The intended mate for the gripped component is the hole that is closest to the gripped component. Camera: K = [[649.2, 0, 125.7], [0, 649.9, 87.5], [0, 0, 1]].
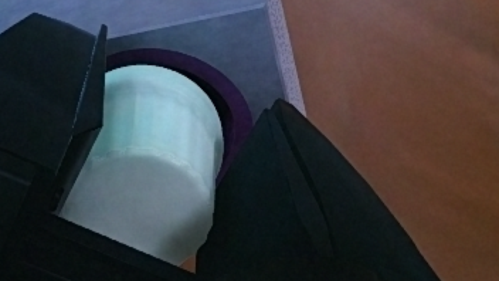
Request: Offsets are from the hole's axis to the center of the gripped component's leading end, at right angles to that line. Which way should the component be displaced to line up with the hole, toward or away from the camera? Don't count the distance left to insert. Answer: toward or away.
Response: away
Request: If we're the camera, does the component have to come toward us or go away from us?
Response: away from us
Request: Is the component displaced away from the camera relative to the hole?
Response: No
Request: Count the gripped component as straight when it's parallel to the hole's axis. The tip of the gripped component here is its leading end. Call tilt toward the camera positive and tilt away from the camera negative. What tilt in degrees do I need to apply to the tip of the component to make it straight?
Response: +14°
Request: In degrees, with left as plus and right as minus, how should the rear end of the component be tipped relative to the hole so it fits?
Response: +4°
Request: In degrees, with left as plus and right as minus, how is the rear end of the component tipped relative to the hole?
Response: -4°
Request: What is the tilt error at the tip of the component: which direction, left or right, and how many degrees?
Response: Left, 4°
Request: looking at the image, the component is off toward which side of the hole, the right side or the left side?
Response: the left side
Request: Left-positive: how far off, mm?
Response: 2.0 mm
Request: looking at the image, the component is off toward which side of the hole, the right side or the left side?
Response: the left side
